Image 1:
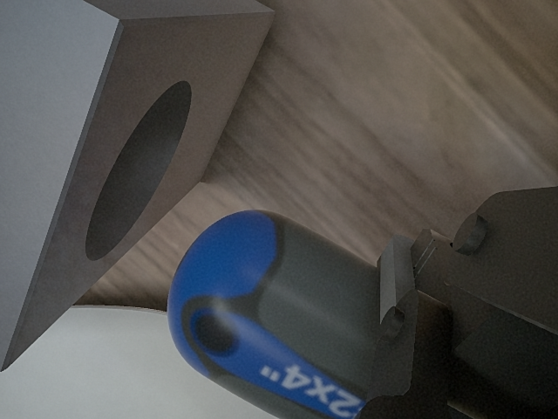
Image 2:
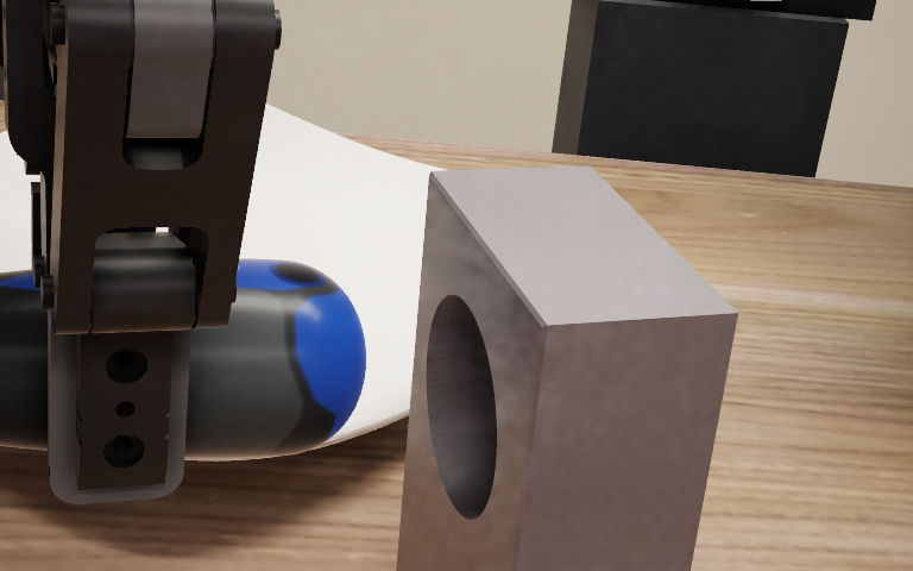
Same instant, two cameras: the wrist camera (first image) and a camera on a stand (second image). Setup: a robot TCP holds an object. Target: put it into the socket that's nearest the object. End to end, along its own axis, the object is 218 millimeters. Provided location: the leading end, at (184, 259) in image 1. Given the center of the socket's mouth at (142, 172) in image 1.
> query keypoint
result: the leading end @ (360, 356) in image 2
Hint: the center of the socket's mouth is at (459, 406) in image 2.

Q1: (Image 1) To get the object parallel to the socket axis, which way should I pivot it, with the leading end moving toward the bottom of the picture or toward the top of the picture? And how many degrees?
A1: 1° down

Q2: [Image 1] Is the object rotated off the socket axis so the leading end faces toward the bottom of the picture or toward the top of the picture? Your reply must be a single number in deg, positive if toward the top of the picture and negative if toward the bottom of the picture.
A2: 1

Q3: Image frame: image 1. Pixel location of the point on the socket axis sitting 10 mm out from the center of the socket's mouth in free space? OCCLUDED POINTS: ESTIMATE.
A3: (183, 194)

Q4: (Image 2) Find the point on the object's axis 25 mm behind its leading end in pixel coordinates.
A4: (229, 357)

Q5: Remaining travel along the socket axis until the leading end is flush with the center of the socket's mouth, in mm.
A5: 17.0 mm

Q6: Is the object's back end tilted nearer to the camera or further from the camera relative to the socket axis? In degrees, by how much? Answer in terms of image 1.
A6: 5° nearer

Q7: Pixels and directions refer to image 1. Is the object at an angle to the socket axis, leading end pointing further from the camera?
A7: yes

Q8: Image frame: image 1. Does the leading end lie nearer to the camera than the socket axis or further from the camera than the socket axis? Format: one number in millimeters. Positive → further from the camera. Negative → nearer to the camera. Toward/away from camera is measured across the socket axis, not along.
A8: -0.2

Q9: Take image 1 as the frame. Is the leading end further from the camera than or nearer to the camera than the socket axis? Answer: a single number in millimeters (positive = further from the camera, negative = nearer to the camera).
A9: -0.2

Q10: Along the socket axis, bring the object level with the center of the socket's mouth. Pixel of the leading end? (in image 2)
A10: (445, 351)

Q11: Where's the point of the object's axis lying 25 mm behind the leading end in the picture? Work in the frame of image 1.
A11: (286, 316)

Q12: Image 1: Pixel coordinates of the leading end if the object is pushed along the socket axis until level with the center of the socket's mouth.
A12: (114, 222)
